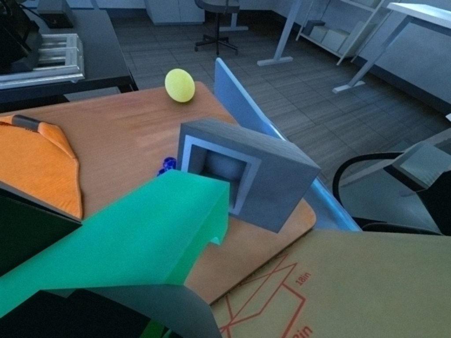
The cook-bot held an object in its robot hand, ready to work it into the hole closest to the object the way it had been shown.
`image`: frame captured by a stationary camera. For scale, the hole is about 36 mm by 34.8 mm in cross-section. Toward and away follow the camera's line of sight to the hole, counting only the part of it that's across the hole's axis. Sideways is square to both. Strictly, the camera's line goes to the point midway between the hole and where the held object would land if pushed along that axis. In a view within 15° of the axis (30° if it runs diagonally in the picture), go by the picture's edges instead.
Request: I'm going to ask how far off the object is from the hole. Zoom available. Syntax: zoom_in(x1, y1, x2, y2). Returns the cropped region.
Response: zoom_in(90, 100, 320, 330)
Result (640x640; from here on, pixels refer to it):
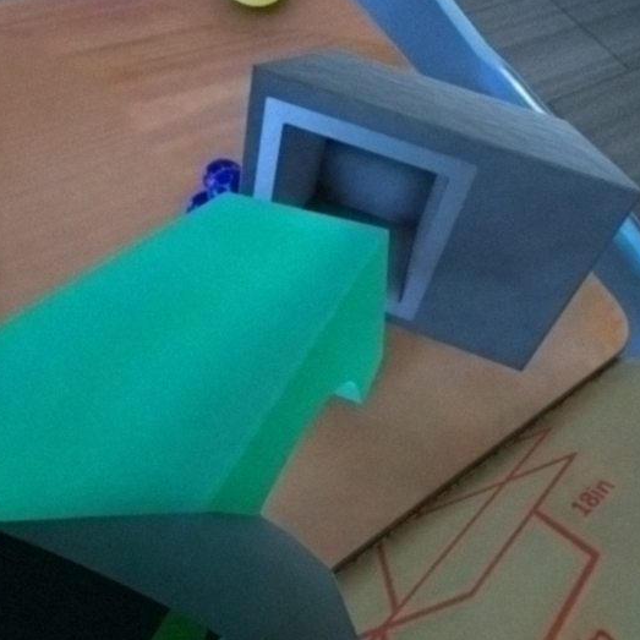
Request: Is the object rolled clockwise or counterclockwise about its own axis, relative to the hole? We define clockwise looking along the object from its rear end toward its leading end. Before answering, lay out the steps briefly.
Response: Across its leading end, its midline runs from [238, 255] to [386, 299]
Matched to the hole, that would run from [238, 241] to [383, 313]
So it's rolled about 13° counterclockwise
Answer: counterclockwise
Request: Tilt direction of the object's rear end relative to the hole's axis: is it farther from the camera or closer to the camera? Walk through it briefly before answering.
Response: If it were straight, the object would be seen about 43° from end-on
It's seen about 50° from end-on
Its rear end leans 50 - 43 = 7° farther from the camera, so its leading end points closer to the camera
Answer: farther
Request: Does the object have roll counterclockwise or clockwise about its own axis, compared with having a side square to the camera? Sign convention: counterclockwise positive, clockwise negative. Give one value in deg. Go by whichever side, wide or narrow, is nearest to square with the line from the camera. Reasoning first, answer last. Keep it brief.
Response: Across its leading end, its midline runs from [238, 255] to [386, 299]
Square to the camera, that would run from [243, 221] to [371, 330]
So it's rolled about 33° counterclockwise
Answer: 33
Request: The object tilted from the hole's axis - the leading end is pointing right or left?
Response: right
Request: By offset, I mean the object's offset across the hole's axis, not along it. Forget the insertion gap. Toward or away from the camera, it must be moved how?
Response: Toward the camera
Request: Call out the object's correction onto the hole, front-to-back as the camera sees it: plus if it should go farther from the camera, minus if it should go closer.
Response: -2.2 mm
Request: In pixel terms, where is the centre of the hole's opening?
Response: [346, 219]
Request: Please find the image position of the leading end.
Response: [307, 276]
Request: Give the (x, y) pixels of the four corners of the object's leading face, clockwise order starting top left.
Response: [227, 188], [390, 226], [382, 358], [248, 311]
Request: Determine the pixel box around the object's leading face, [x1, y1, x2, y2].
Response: [227, 188, 390, 358]
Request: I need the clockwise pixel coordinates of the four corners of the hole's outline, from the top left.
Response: [283, 121], [450, 177], [400, 303], [262, 253]
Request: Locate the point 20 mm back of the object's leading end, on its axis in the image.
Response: [230, 366]
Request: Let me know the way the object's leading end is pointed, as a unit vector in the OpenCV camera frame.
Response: [0.36, -0.42, 0.83]
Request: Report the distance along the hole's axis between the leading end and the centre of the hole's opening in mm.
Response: 19.0 mm
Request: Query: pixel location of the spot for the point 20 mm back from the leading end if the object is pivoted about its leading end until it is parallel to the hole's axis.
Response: [250, 368]
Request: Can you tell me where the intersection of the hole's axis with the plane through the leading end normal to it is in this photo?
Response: [316, 270]
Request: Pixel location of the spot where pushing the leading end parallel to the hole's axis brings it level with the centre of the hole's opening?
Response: [338, 224]
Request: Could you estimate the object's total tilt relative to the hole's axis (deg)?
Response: 10
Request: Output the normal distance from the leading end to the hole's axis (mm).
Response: 2.4
